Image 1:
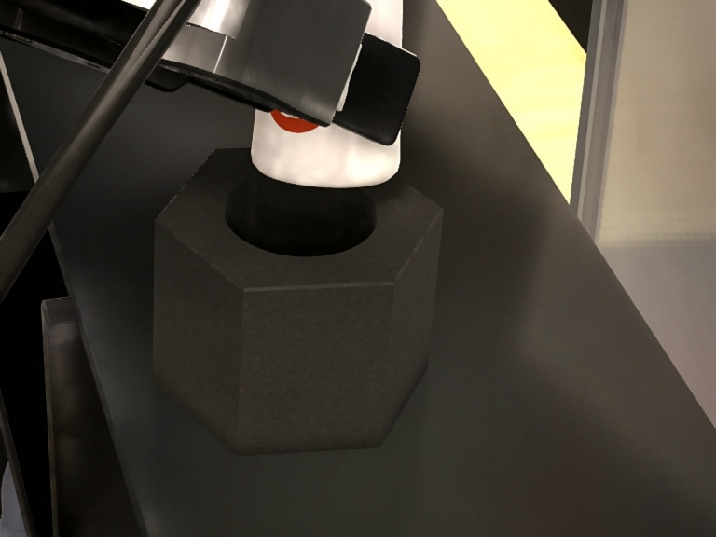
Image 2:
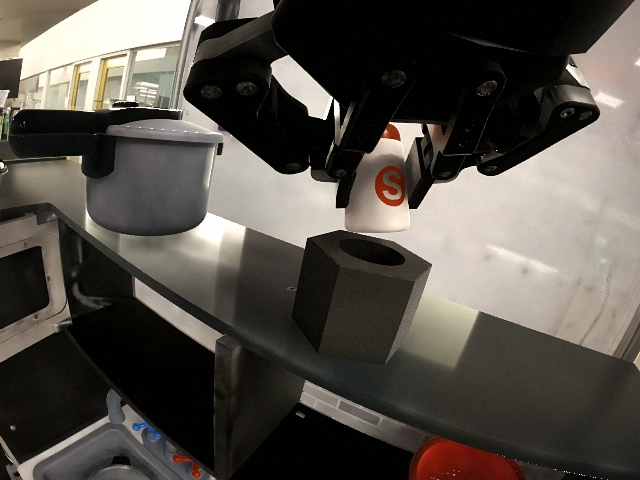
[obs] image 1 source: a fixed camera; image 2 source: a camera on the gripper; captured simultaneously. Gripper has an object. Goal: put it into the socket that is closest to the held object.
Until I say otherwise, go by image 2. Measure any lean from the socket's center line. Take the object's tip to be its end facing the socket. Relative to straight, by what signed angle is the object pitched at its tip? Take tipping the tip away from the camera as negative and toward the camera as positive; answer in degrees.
+9°
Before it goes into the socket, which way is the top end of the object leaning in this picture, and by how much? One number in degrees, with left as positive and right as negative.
16°
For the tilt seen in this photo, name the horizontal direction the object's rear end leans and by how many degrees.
Left, 16°
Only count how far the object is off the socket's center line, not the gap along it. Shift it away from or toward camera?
Toward
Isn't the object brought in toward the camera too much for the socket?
No
